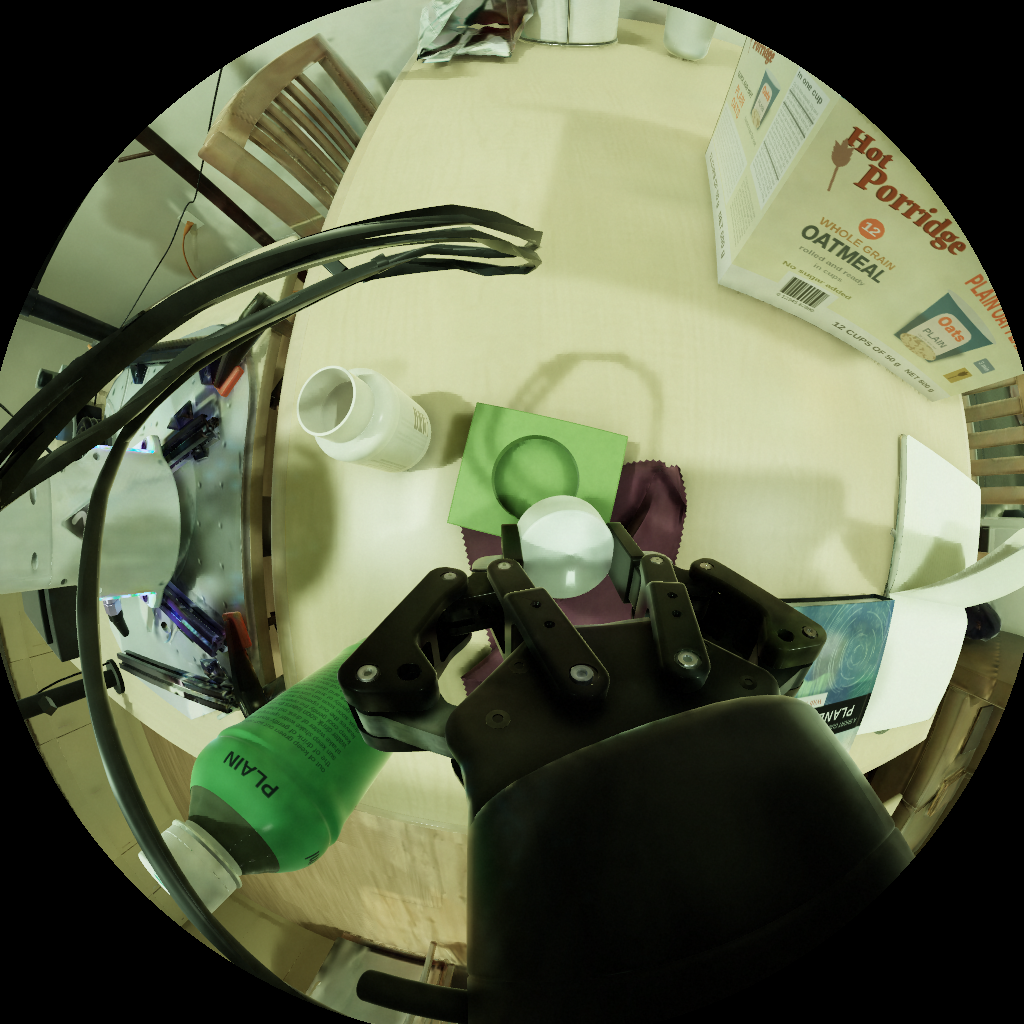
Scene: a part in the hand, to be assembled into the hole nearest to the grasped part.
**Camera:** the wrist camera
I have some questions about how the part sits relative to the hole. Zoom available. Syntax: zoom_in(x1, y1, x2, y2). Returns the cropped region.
zoom_in(380, 400, 710, 730)
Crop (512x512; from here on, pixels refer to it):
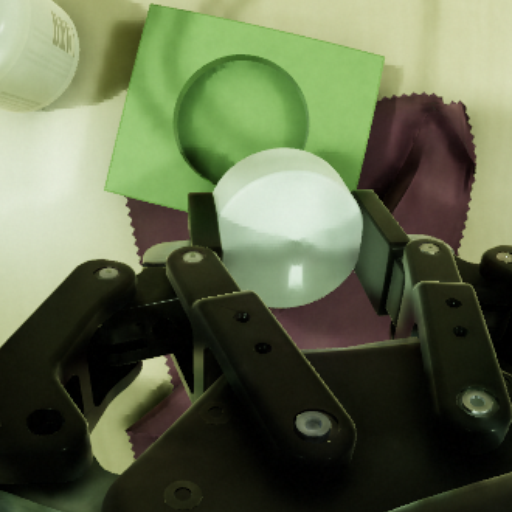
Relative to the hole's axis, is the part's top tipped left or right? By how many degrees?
7° right
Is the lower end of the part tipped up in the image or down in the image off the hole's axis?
up
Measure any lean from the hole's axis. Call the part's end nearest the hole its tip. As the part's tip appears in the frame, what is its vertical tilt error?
Tip tilted up
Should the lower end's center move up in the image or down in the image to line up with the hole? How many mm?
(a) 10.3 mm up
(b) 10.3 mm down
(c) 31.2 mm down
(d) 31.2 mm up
d
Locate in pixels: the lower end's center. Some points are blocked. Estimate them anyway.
[279, 215]
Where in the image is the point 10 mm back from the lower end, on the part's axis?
[284, 230]
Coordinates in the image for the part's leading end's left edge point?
[207, 219]
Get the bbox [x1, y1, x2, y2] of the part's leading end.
[207, 148, 348, 277]
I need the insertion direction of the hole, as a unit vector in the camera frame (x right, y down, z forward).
[0.09, 0.00, 1.00]
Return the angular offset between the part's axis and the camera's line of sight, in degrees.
28
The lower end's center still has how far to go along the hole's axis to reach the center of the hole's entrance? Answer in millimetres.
Unclear from nearly end-on: about 8 to 29 mm. A side view would help.
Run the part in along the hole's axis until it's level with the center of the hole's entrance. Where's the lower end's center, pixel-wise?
[276, 210]
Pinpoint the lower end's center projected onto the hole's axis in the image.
[238, 114]
